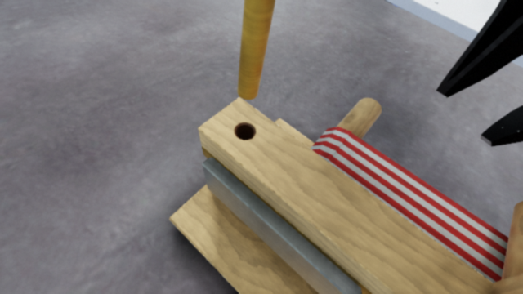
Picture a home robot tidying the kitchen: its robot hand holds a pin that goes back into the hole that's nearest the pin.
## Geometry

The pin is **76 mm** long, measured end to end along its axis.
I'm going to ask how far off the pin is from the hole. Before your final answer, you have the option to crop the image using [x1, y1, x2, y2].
[140, 0, 310, 170]
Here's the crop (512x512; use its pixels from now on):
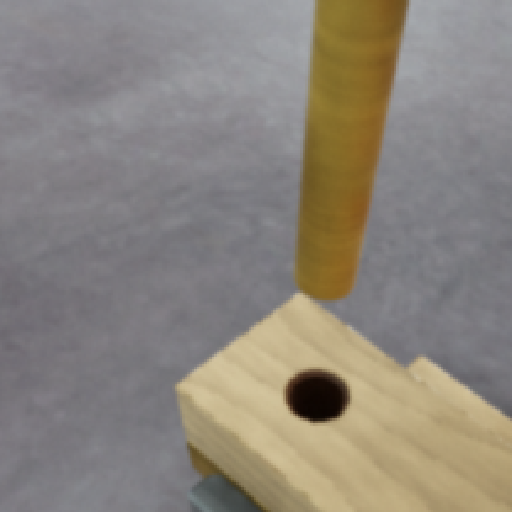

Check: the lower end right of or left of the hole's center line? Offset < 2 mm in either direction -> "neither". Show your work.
Lower end at (323, 286), hole at (317, 394)
Gap along the axis ≈ 18.2 mm
Pushed straight in, it lands at (315, 394)
Its miss has a component of 2.1 px left
Scale that way ≈ 8.36 px/mm
Offset = 2.1 / 8.36 = 0.3 mm
Answer: neither

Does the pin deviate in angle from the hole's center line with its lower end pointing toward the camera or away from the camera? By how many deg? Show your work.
Lower end at (323, 286)
20 mm back along its center line: (348, 101)
If it were straight, that would be at (338, 93)
The difference has a component of 6.6 px toward the camera
At about 8.08 px/mm, that's 6.6 / 8.08 = 0.8 mm
Its tail end leans asin(0.8 / 20) = 2° that way, so its lower end points away from the camera
Answer: Away, 2°

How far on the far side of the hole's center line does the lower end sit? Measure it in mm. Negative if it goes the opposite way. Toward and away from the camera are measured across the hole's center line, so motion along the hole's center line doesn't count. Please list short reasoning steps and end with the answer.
Lower end at (323, 286), hole at (317, 394)
Gap along the axis ≈ 18.2 mm
Pushed straight in, it lands at (315, 394)
Its miss has a component of 0.0 px away from the camera
Scale that way ≈ 6.81 px/mm
Offset = 0.0 / 6.81 = 0.0 mm
Answer: 0.0

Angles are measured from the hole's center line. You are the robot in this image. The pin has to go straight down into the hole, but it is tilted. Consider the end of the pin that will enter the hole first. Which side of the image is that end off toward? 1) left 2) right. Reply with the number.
1

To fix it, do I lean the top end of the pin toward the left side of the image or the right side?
Left side
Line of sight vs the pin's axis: 42°
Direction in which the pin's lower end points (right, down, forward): [-0.14, 0.48, 0.86]
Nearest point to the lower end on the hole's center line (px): (326, 286)
